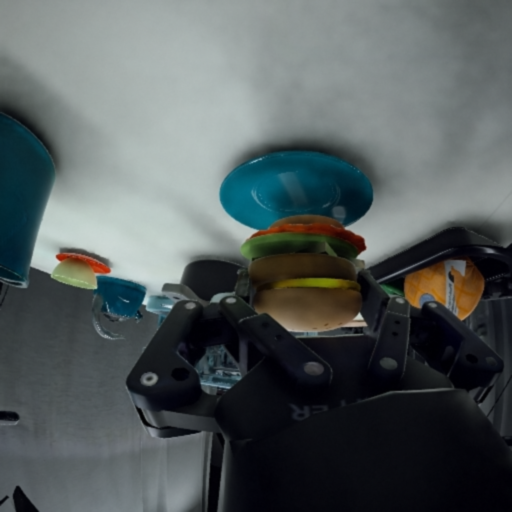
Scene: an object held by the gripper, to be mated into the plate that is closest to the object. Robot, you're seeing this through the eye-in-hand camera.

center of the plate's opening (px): (296, 204)
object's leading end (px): (306, 228)
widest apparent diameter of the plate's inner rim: 146 px
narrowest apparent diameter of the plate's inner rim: 78 px
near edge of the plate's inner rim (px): (293, 156)
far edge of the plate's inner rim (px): (297, 234)
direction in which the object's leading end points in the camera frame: [0.04, -0.96, 0.26]
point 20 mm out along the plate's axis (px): (296, 232)
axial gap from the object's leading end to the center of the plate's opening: 11.5 mm
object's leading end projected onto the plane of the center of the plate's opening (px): (306, 213)
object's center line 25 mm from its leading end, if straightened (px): (306, 264)

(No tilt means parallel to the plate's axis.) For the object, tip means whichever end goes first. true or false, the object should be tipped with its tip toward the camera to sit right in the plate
false

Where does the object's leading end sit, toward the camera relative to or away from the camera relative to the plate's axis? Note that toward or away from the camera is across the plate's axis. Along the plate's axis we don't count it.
away

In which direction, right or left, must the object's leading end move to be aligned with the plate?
left

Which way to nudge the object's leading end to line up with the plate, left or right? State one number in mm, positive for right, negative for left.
-6.6
